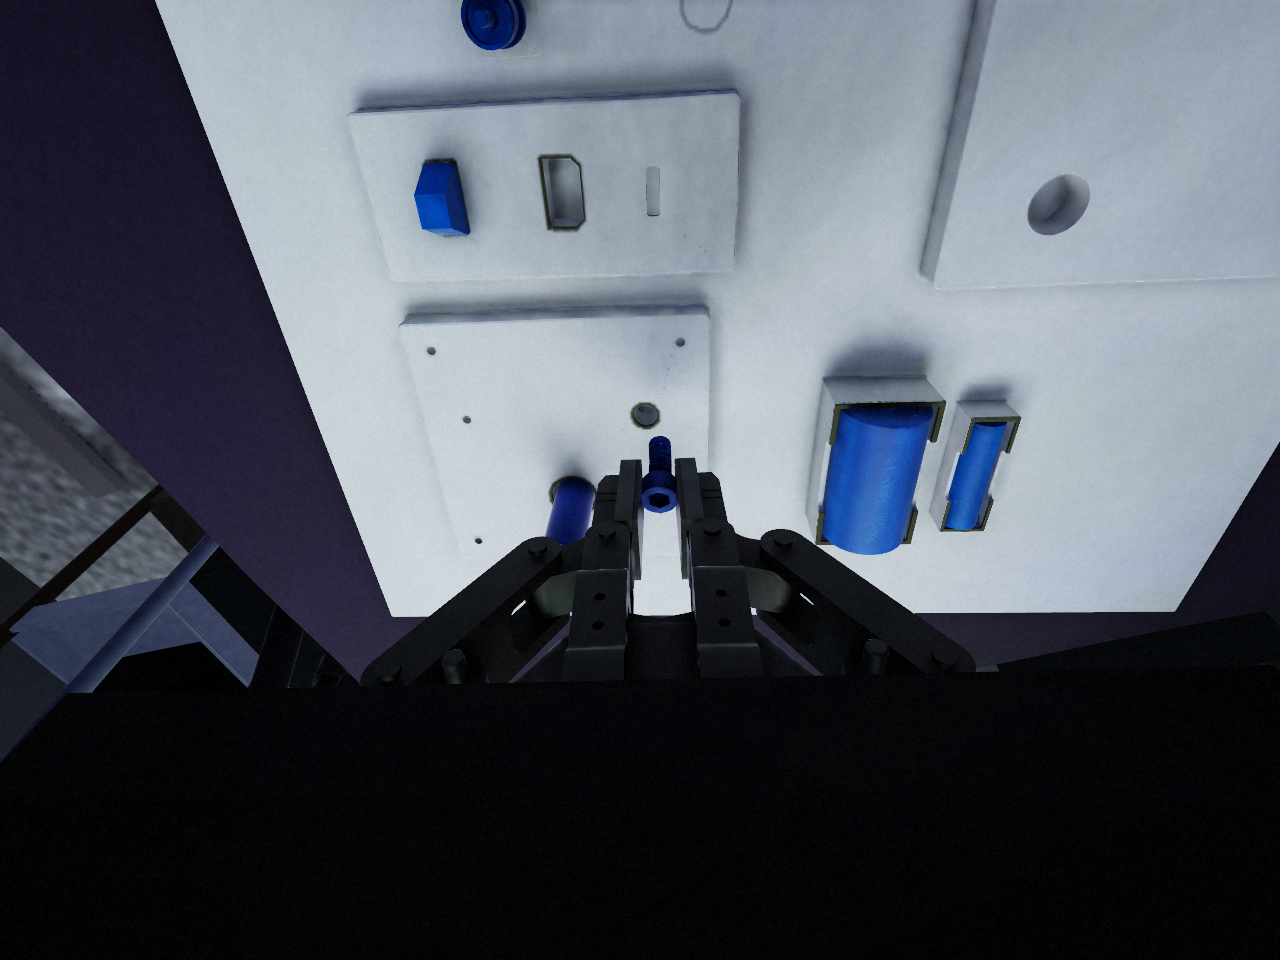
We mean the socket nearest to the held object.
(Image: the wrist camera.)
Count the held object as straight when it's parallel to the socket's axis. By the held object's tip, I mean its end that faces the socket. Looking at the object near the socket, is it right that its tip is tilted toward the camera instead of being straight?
Yes
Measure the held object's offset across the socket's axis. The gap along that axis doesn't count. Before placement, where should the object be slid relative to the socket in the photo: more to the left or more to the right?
It should be slid more to the left.
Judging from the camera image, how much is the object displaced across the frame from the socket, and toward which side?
6 mm toward the right
